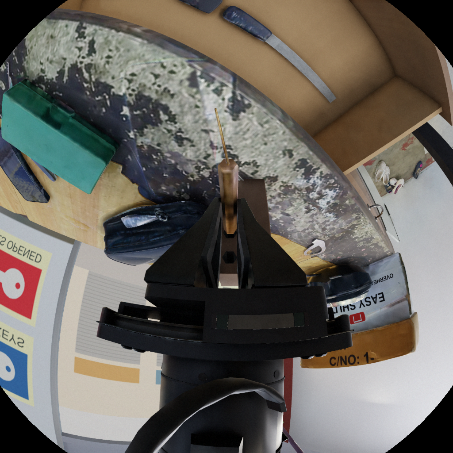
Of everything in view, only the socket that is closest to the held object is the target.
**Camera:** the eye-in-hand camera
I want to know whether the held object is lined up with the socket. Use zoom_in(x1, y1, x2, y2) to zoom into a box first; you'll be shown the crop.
zoom_in(190, 170, 290, 270)
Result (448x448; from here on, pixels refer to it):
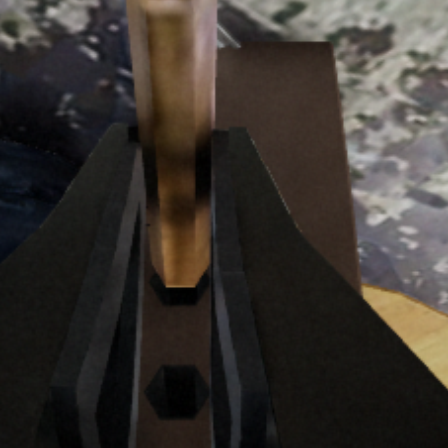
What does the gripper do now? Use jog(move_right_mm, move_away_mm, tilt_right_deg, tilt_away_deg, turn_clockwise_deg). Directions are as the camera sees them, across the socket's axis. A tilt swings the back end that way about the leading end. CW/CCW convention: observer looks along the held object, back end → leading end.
jog(-0.3, 2.4, -1, 5, 0)
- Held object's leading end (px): (180, 267)
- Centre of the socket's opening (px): (180, 281)
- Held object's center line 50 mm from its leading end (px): (173, 114)
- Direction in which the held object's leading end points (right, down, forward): [0.04, 0.45, 0.89]
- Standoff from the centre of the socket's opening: 10 mm
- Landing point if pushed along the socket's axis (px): (182, 292)
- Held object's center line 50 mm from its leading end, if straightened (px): (166, 93)
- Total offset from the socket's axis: 2 mm
